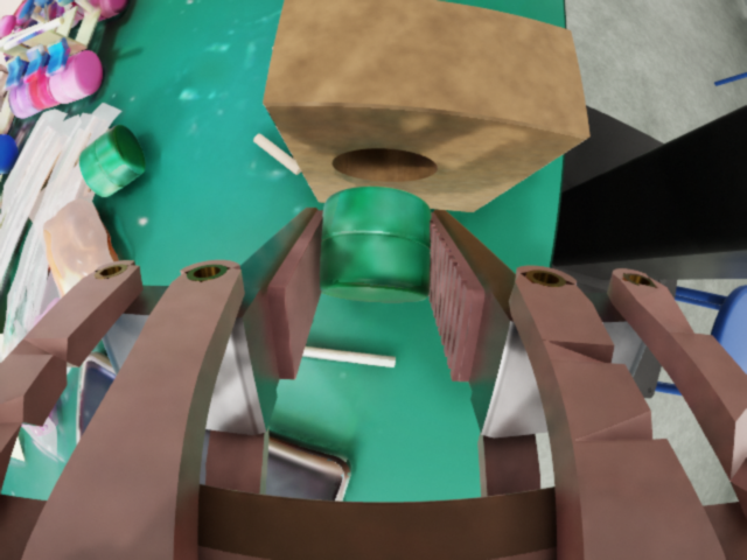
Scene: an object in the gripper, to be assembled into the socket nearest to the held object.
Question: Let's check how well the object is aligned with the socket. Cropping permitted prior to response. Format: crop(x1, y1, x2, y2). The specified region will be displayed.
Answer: crop(270, 50, 550, 330)
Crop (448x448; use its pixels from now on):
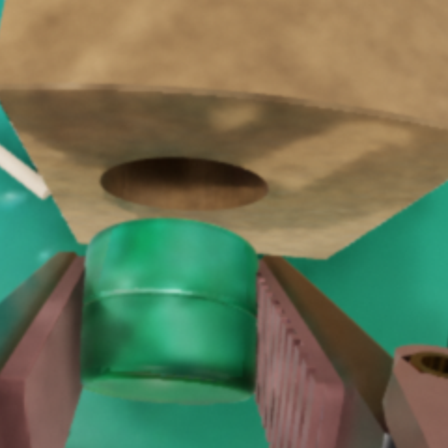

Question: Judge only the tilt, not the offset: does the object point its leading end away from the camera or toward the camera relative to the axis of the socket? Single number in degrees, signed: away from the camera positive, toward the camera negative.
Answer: 10

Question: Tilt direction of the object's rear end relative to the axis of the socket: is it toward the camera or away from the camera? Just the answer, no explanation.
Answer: toward

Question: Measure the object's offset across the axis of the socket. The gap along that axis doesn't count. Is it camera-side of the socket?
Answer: Yes.
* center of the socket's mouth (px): [184, 187]
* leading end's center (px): [173, 251]
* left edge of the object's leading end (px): [88, 246]
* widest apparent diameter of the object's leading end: 170 px
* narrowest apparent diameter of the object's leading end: 63 px
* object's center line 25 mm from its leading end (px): [163, 384]
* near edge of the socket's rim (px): [186, 156]
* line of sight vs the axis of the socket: 72°
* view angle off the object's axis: 68°
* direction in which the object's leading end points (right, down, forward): [0.07, -0.98, 0.19]
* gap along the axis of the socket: 14 mm
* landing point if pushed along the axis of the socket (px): [176, 177]
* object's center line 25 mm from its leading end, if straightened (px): [165, 386]
